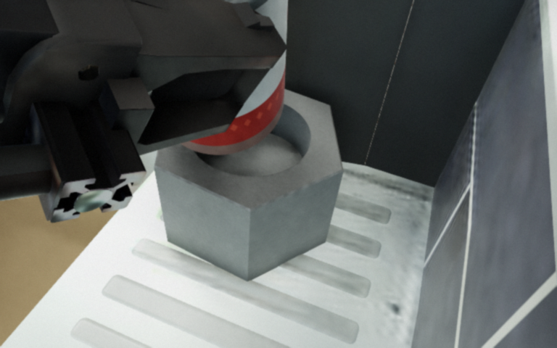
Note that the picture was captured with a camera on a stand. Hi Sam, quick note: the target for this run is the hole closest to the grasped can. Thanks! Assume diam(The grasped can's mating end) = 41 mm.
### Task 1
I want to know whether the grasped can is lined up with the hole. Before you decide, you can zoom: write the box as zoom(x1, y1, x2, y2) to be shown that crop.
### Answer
zoom(50, 0, 360, 310)
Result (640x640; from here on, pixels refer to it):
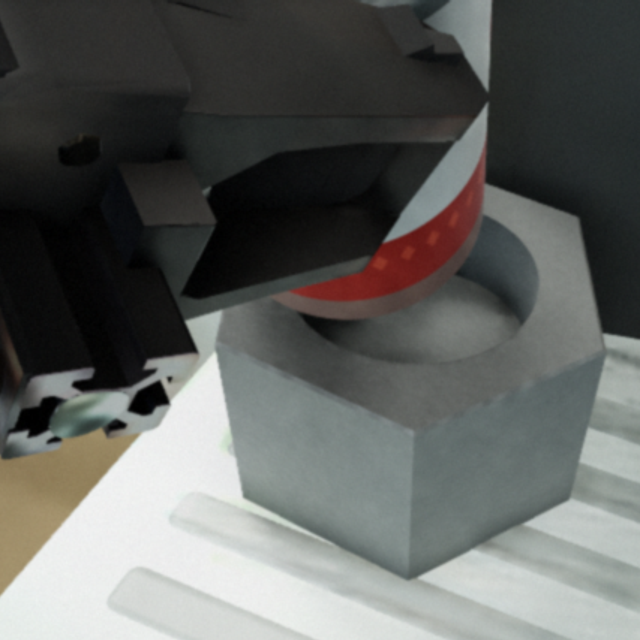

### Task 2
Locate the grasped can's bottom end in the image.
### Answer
(353, 203)

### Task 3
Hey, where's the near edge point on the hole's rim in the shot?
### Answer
(417, 363)

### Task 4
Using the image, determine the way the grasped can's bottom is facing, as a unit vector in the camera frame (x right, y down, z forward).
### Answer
[-0.01, 0.37, 0.93]

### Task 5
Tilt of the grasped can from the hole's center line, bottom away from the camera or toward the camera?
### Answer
away

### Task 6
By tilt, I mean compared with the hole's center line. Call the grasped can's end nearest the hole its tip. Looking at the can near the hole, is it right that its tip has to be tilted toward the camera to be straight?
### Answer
Yes

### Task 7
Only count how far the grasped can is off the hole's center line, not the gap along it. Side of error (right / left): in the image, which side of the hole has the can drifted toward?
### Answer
Left

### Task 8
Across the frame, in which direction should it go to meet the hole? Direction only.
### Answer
right

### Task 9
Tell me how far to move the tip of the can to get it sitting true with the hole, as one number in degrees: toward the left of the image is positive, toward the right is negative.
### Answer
4°
